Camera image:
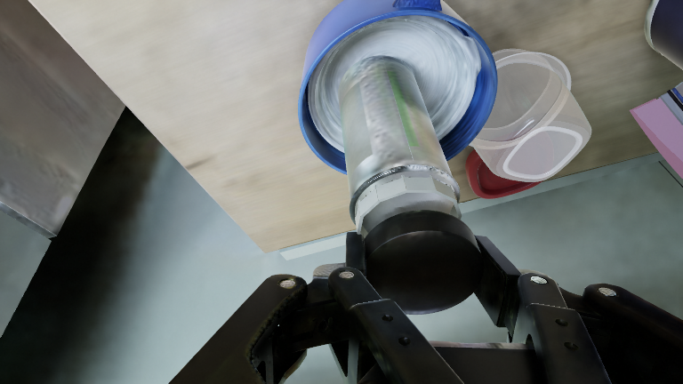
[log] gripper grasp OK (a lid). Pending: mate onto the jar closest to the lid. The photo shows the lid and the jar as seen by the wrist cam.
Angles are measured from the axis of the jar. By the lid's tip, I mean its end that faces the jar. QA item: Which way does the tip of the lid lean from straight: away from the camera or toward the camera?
The tip leans 14° away from the camera.

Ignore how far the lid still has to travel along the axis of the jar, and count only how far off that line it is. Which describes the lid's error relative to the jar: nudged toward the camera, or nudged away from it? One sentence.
It's nudged away from the camera.

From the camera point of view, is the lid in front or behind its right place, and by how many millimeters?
Behind, 12.3 mm
